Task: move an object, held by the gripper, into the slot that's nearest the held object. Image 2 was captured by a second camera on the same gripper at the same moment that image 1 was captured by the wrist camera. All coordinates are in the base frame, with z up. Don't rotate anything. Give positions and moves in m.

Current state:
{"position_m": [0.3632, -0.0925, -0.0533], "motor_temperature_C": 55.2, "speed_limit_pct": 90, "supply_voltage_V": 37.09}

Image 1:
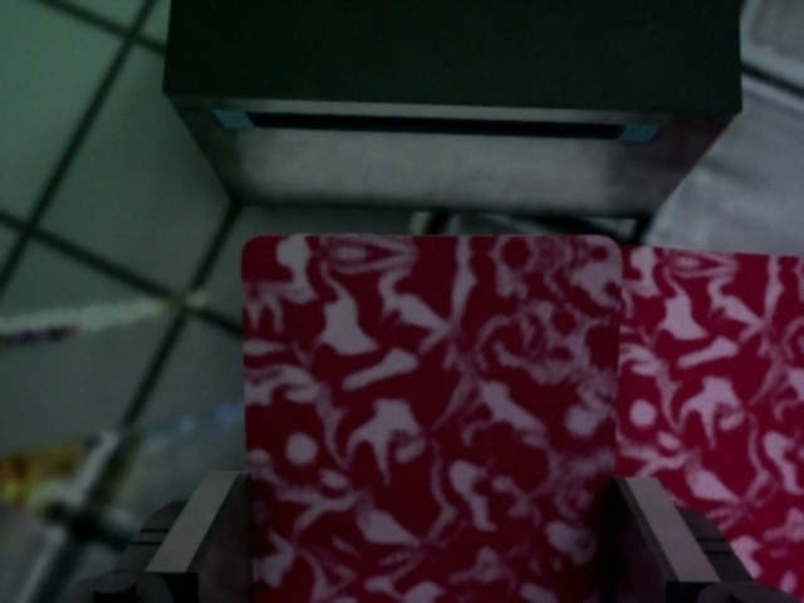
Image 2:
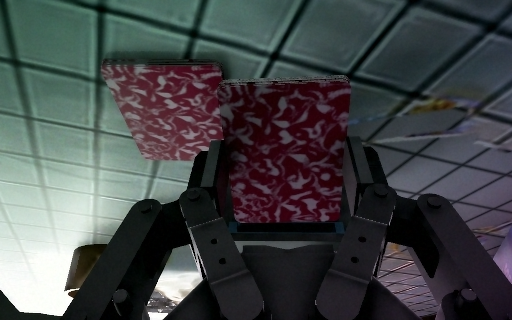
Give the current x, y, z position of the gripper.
[0.3632, -0.0925, -0.0533]
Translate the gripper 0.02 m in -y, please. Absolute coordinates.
[0.3632, -0.1125, -0.0533]
